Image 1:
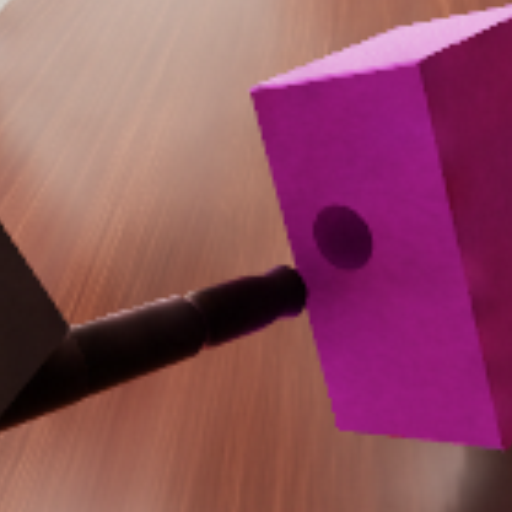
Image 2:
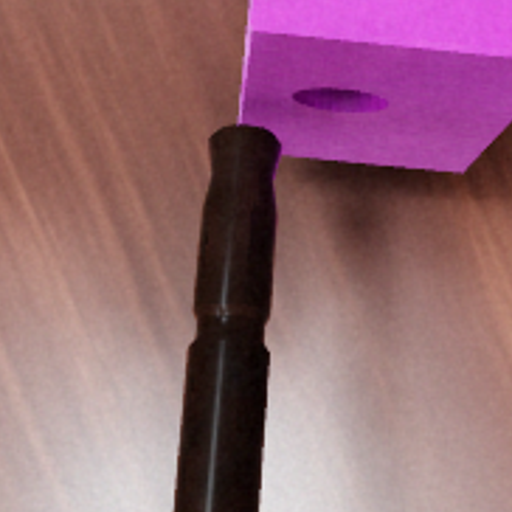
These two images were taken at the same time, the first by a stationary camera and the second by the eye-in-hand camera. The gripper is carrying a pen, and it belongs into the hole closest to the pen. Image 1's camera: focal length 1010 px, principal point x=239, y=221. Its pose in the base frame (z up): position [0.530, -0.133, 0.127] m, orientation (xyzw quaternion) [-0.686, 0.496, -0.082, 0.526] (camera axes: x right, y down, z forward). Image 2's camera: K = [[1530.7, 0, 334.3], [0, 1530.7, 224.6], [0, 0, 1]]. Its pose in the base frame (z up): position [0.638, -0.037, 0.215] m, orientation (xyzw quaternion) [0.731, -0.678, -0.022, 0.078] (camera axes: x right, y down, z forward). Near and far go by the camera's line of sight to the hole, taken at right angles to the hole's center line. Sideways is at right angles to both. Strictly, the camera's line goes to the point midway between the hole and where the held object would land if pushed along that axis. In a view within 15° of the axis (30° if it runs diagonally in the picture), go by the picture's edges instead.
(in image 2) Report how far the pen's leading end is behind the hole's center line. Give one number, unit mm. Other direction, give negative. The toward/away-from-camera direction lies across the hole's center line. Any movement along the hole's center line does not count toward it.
6.5
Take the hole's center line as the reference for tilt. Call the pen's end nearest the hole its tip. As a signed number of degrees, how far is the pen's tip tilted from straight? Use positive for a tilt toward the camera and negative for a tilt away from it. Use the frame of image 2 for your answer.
-10.8°
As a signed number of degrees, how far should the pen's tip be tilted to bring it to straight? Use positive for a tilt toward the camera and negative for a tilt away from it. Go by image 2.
+10.8°
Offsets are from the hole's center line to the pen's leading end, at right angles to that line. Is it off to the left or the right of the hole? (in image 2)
left
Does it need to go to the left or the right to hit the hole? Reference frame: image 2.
right
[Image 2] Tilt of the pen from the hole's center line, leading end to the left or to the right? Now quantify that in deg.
Left, 1.2°
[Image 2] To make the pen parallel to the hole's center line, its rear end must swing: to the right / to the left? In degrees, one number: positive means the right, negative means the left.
-1.2
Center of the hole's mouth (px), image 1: x=342, y=237
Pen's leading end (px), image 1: x=289, y=290
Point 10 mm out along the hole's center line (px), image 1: x=303, y=263
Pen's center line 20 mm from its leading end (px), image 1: x=200, y=320
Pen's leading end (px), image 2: x=245, y=136
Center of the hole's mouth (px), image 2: x=340, y=100
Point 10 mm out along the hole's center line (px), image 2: x=332, y=194
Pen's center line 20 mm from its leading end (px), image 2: x=231, y=314
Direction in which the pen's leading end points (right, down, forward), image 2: [0.05, -0.94, 0.33]
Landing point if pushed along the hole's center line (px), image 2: x=248, y=106
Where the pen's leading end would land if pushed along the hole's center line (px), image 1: x=302, y=281
